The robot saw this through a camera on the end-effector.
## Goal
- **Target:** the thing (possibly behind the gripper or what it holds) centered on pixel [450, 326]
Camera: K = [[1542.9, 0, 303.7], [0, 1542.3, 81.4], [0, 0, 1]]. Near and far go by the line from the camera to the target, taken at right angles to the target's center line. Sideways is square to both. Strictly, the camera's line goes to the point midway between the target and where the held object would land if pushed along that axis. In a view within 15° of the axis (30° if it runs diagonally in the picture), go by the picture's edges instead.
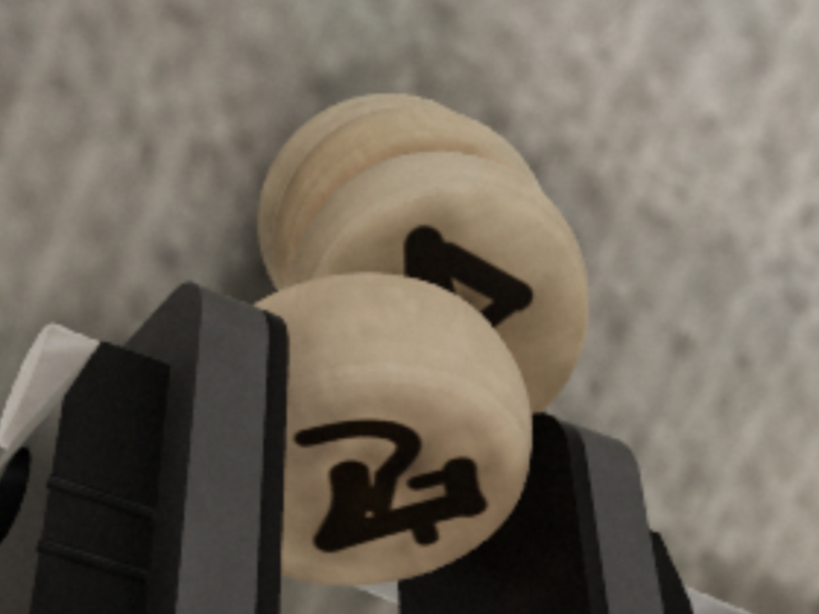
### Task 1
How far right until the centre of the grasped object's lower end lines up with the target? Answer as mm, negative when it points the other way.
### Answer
8.7
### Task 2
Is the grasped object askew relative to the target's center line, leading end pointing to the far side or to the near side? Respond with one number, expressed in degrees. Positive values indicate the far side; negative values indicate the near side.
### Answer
-21
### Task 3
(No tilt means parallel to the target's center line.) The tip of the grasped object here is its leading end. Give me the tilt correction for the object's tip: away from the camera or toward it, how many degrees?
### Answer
Away from the camera, 21°
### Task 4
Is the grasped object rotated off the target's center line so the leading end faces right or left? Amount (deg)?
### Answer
Right, 11°
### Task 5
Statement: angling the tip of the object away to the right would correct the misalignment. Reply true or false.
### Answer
false
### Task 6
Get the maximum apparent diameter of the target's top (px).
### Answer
288 px
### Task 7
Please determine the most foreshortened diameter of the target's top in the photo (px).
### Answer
265 px
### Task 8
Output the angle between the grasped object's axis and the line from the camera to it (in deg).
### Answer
48°
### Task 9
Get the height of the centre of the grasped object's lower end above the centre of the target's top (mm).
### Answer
5.5 mm
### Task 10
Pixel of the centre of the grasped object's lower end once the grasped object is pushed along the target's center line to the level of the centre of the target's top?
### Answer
[341, 347]
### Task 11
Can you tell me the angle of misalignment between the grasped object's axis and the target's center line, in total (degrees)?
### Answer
24°
